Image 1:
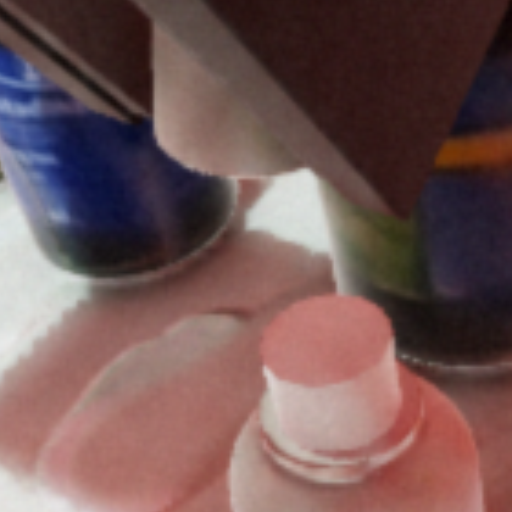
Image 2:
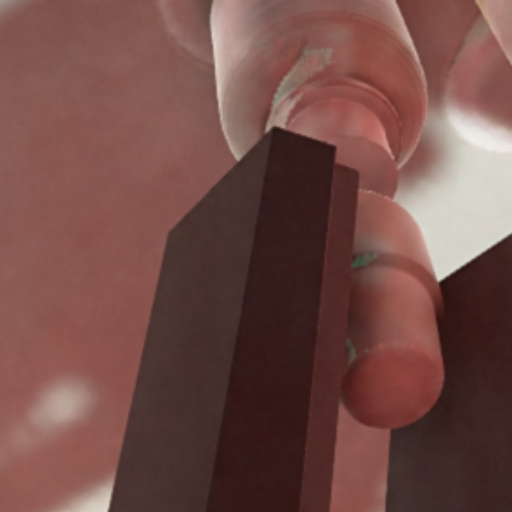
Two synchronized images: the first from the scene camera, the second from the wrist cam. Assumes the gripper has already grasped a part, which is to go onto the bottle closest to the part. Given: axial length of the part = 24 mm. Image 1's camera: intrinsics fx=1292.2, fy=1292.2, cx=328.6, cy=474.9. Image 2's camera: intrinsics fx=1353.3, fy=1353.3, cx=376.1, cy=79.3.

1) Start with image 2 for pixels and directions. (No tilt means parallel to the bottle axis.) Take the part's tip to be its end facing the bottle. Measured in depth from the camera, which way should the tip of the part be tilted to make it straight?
Toward the camera

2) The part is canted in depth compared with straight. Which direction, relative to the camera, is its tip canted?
Away from the camera

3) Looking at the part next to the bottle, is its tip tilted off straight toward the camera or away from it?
Its tip is tilted off away from the camera.

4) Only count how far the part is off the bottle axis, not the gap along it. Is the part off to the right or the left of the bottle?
It's off to the left.

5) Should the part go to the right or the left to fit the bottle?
It should go to the right.

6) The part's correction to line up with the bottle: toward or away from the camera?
Away

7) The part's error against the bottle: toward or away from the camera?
Toward

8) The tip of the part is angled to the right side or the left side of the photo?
It is angled to the left side.

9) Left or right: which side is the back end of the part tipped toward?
Right
